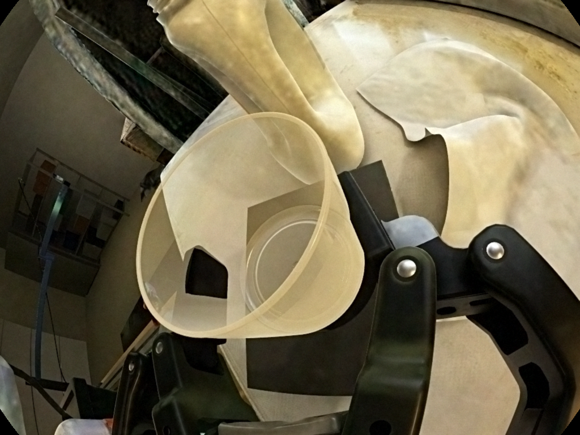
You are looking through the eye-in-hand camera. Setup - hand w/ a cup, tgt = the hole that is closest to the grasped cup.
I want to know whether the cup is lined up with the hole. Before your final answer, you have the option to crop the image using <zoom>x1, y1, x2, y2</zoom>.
<zoom>80, 75, 440, 435</zoom>
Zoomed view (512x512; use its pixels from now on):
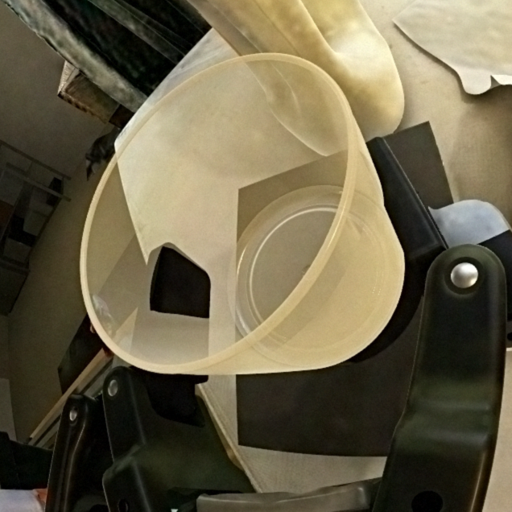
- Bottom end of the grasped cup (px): [311, 274]
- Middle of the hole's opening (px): [334, 273]
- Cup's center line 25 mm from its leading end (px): [272, 248]
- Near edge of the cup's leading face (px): [393, 311]
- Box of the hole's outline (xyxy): [260, 190, 425, 365]
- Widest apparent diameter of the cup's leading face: 179 px
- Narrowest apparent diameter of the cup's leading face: 159 px
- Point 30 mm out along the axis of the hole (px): [289, 251]
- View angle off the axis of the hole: 28°
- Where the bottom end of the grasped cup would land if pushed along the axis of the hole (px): [332, 282]
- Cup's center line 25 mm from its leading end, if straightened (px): [264, 253]

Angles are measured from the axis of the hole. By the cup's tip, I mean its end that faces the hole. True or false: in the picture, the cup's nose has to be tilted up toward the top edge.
True

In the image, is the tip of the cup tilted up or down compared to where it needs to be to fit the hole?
down

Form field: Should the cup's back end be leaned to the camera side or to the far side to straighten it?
The back end should be leaned 4° to the far side.

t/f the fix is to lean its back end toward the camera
false
